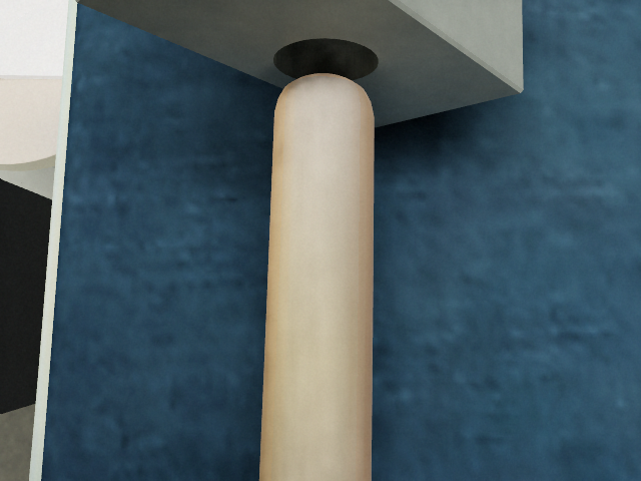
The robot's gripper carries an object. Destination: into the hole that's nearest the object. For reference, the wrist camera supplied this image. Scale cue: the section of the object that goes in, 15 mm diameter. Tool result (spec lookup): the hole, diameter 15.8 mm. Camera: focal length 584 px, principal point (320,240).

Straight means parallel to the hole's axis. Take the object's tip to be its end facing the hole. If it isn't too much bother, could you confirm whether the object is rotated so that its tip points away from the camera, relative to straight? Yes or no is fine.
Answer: Yes
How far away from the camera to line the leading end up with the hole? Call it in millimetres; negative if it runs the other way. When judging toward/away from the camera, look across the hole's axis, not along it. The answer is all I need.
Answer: 0
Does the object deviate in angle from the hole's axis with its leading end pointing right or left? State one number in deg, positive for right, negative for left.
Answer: 1
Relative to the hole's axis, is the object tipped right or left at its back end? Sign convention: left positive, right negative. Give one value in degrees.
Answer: 1
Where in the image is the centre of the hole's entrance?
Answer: (325,62)
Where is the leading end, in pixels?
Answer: (324,85)
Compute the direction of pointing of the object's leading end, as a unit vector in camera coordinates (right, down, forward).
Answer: [0.04, -0.99, 0.17]
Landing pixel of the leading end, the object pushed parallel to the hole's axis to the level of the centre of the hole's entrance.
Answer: (325,62)
